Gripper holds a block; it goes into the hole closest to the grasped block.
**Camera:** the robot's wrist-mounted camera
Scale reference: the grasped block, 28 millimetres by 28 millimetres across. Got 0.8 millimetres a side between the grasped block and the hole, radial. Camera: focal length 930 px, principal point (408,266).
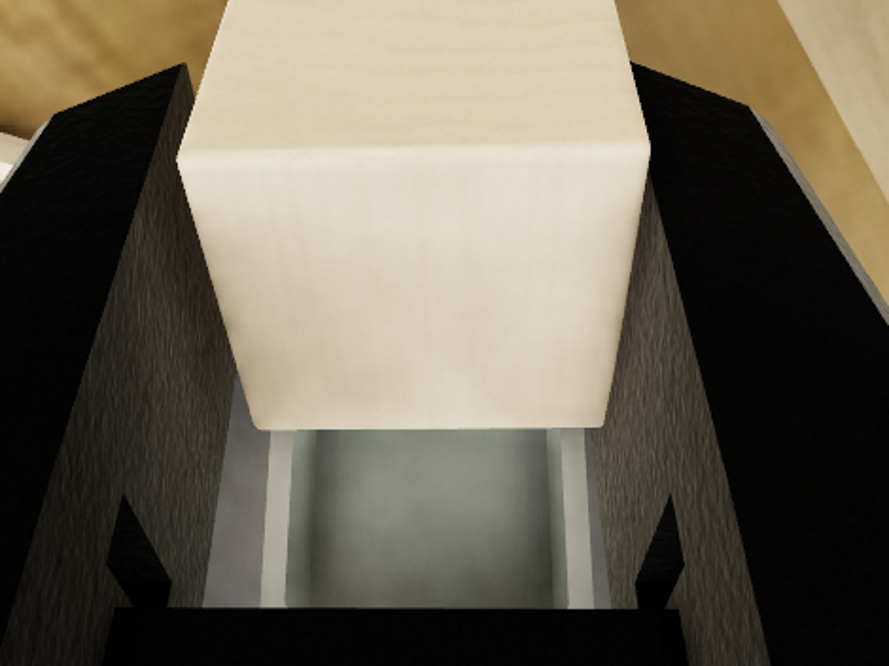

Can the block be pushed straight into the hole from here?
No. Swing the block's back end 25° down in the image, pivoting on its leading end. Move the block 1.3 mm left and 11.1 mm down in the image. Then push it straight in.

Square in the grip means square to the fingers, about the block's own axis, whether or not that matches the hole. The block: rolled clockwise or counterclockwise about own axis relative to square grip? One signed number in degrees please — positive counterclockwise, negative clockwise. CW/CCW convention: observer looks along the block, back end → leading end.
-1
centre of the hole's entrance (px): (425,466)
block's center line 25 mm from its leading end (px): (417,62)
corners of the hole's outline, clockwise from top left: (298,336), (556,335), (569,612), (283,609)
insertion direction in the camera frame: [0.05, 0.35, 0.94]
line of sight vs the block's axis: 43°
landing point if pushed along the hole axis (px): (437,367)
